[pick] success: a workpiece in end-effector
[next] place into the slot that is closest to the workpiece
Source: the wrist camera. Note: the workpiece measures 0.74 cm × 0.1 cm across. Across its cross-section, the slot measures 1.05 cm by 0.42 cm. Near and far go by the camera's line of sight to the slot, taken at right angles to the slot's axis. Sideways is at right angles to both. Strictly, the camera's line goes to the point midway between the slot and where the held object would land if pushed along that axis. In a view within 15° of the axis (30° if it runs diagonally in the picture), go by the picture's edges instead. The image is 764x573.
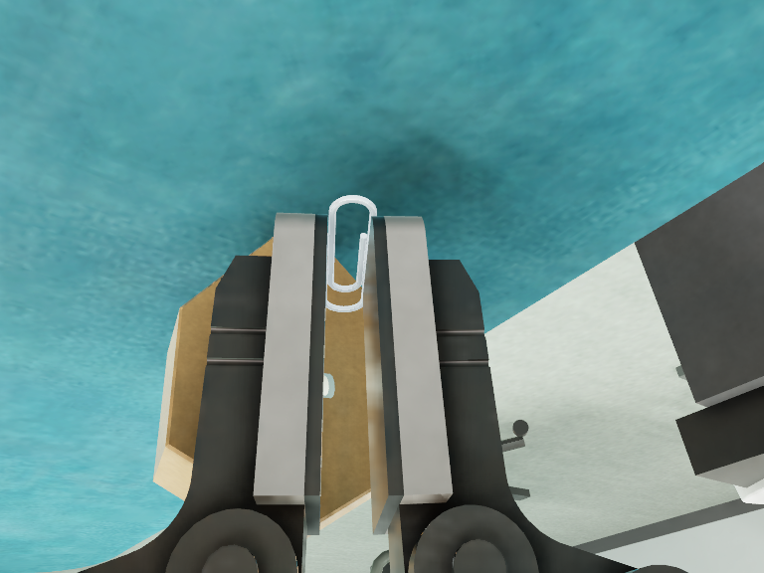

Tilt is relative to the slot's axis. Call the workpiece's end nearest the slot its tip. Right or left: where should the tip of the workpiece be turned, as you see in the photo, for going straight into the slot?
left
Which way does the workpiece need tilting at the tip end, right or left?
Left
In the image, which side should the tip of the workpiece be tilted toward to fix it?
Left
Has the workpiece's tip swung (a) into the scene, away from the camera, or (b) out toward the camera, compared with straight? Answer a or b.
a
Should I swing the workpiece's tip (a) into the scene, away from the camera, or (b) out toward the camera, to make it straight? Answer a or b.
b
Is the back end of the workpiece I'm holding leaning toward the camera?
Yes.
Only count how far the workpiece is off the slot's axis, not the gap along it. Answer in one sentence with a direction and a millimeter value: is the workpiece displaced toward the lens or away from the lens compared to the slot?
It is displaced 2 mm away from the lens.
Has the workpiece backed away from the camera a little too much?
Yes
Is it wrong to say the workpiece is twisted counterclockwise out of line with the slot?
Yes
